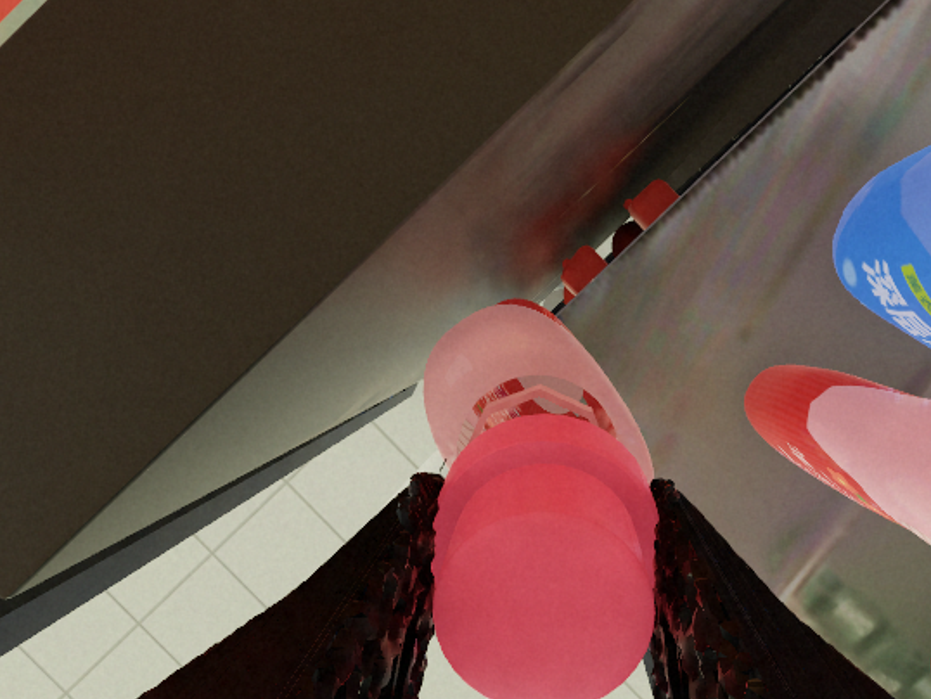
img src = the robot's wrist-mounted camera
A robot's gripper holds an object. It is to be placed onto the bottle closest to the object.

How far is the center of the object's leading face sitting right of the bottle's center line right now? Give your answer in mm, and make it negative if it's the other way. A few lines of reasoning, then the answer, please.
Leading end at [545, 518], bottle at [536, 465]
Gap along the axis ≈ 18.3 mm
Pushed straight on, it lands at [545, 486]
Its miss has a component of 9.3 px right
Scale that way ≈ 5.05 px/mm
Offset = 9.3 / 5.05 = 1.8 mm
So: 1.8
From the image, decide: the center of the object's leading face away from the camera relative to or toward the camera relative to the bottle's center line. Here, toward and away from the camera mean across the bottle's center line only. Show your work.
Leading end at [545, 518], bottle at [536, 465]
Gap along the axis ≈ 18.3 mm
Pushed straight on, it lands at [545, 486]
Its miss has a component of 20.9 px away from the camera
Scale that way ≈ 5.0 px/mm
Offset = 20.9 / 5.0 = 4.2 mm
So: Away
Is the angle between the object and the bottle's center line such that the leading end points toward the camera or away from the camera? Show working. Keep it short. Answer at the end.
Leading end at [545, 518]
20 mm back along its center line: [544, 586]
If it were straight, that would be at [545, 570]
The difference has a component of 17.0 px away from the camera
At about 7.31 px/mm, that's 17.0 / 7.31 = 2.3 mm
Its back end leans asin(2.3 / 20) = 7° that way, so its leading end points toward the camera
So: Toward
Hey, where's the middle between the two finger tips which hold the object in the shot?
[546, 507]
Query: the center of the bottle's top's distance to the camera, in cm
12.1 cm
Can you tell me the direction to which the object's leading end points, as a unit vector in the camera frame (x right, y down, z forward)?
[0.01, -0.15, 0.99]
